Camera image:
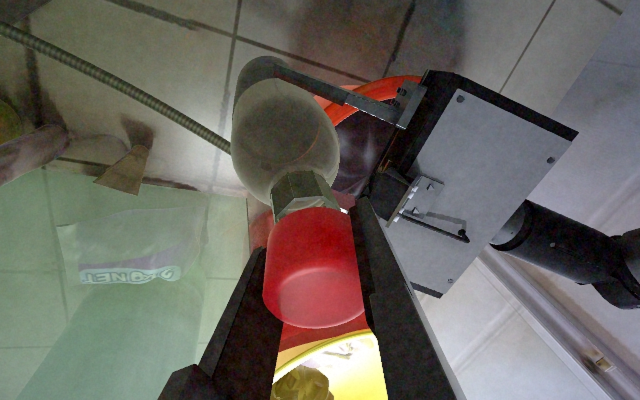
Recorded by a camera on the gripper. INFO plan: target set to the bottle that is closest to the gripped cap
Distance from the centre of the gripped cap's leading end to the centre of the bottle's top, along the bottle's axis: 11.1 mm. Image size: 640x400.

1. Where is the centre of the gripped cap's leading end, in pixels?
(315, 240)
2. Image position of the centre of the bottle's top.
(308, 224)
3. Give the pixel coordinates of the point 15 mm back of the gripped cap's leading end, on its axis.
(318, 276)
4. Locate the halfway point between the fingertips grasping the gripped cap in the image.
(318, 243)
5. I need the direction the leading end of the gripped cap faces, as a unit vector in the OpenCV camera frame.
[-0.08, -0.58, 0.81]
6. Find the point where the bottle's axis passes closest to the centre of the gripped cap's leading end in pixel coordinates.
(314, 244)
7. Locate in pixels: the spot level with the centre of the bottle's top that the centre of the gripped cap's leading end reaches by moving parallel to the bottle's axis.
(309, 221)
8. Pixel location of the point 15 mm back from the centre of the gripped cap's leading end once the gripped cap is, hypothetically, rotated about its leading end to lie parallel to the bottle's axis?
(326, 274)
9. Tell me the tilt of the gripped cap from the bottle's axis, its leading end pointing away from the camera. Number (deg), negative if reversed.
-1
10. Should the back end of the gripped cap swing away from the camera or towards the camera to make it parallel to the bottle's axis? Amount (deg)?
1° towards
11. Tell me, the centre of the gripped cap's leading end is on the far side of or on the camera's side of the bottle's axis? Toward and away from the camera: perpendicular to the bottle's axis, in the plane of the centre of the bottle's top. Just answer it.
camera's side
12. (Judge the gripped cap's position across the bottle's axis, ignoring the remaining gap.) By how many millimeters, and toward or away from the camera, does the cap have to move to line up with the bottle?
1 mm away from the camera.
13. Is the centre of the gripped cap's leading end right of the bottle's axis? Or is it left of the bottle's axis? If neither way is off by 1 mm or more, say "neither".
neither
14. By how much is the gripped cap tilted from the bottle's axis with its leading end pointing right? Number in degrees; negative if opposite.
9
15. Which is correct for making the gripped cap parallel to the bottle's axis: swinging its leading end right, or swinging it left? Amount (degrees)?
9° left
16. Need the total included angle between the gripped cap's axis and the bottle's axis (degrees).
9
